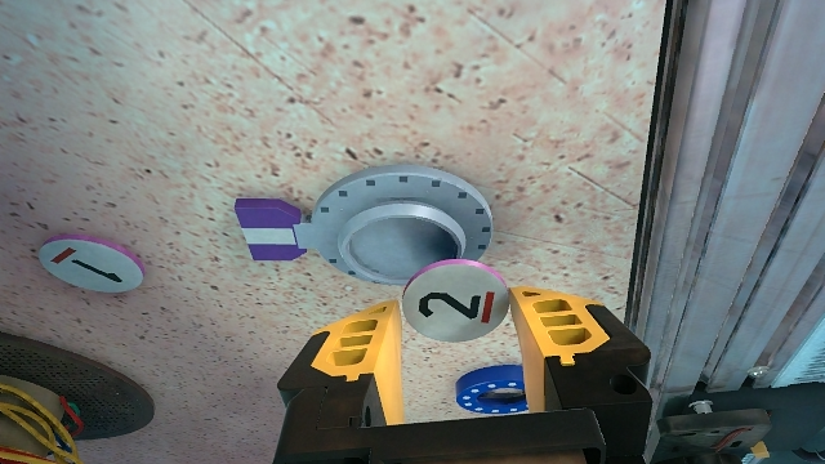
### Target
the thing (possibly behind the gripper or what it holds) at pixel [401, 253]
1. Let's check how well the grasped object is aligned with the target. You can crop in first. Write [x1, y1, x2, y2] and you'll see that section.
[240, 64, 640, 464]
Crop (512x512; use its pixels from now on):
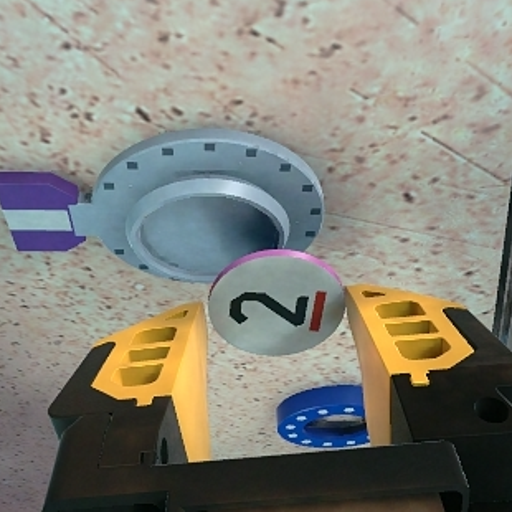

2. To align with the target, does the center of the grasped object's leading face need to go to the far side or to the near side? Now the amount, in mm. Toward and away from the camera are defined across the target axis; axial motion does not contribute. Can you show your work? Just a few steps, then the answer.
Leading end at [275, 301], target at [207, 242]
Gap along the axis ≈ 16.5 mm
Pushed straight on, it lands at [272, 255]
Its miss has a component of 15.6 px to the far side
Scale that way ≈ 1.87 px/mm
Offset = 15.6 / 1.87 = 8.3 mm
Answer: near side, 8.3 mm

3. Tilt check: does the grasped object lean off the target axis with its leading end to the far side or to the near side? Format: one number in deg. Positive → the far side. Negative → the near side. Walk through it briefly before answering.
If it were straight, the grasped object would be seen about 60° from end-on
It's seen about 43° from end-on
Its back end leans 60 - 43 = 17° to the near side, so its leading end points to the far side
Answer: 17

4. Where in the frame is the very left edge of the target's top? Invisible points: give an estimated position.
[129, 244]

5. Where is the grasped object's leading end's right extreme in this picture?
[343, 299]

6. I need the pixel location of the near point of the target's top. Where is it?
[202, 191]

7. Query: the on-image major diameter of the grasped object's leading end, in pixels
135 px

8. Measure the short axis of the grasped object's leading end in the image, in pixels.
99 px

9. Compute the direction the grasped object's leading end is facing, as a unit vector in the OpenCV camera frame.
[0.01, -0.58, 0.81]
